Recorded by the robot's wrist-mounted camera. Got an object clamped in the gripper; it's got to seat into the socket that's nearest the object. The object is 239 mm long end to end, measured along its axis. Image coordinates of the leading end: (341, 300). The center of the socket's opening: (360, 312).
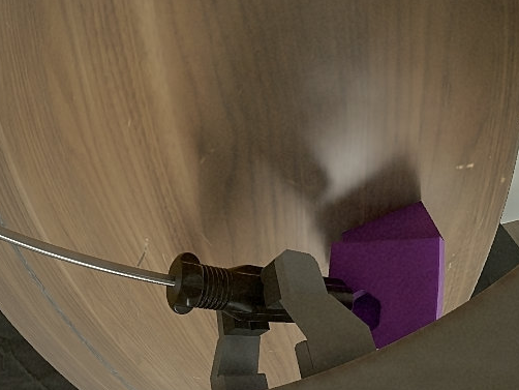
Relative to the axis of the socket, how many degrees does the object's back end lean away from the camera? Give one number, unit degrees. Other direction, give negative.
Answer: 12
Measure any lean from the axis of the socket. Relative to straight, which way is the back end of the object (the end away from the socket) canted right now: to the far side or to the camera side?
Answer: Far side
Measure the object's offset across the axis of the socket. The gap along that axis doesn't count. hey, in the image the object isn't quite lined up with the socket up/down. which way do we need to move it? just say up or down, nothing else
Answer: down
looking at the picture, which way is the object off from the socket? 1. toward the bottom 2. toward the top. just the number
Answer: 2
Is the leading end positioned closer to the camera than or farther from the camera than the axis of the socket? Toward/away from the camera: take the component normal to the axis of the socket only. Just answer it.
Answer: farther
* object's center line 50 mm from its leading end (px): (261, 294)
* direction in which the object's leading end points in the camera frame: [0.79, 0.31, 0.53]
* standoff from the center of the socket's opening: 2.7 mm
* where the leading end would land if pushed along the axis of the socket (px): (343, 300)
